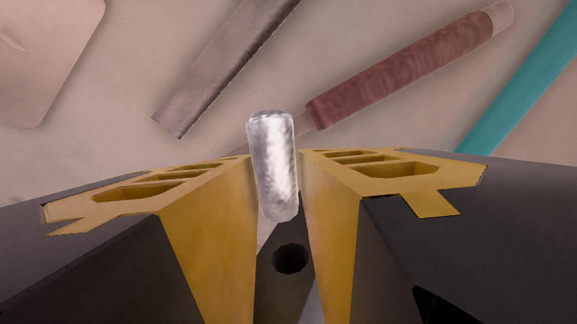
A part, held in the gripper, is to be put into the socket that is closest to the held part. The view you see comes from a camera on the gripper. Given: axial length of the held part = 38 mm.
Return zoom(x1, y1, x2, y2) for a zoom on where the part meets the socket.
zoom(140, 90, 370, 320)
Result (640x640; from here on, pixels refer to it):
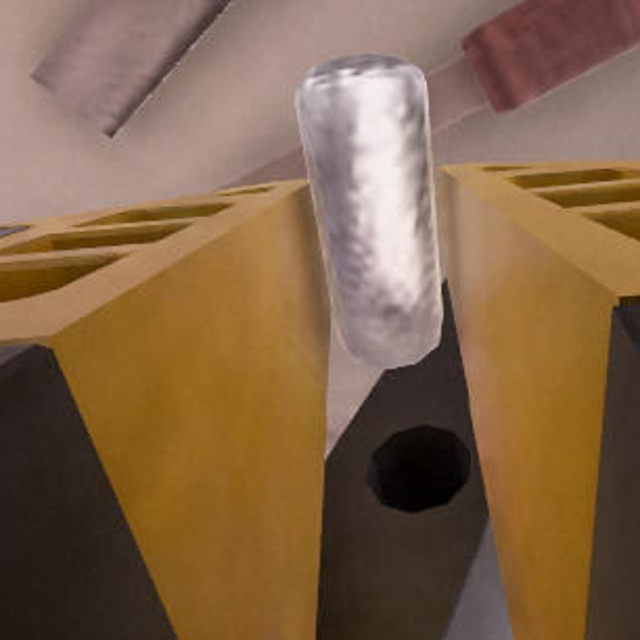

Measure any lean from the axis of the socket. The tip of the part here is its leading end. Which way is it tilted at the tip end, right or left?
left

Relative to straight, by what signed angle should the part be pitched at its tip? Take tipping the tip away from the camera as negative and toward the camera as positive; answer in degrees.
+4°

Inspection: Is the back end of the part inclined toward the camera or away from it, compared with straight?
The back end is inclined 4° toward the camera.

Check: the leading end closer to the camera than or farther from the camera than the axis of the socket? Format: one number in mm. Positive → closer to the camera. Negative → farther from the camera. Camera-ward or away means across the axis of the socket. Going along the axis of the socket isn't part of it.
-5.2

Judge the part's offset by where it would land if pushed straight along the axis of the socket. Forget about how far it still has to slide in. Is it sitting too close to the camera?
No
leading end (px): (392, 340)
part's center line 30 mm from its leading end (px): (367, 134)
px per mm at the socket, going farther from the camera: 5.8

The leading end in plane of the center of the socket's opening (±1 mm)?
no
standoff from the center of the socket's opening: 18.0 mm
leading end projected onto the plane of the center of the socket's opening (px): (414, 437)
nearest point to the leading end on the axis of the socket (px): (396, 366)
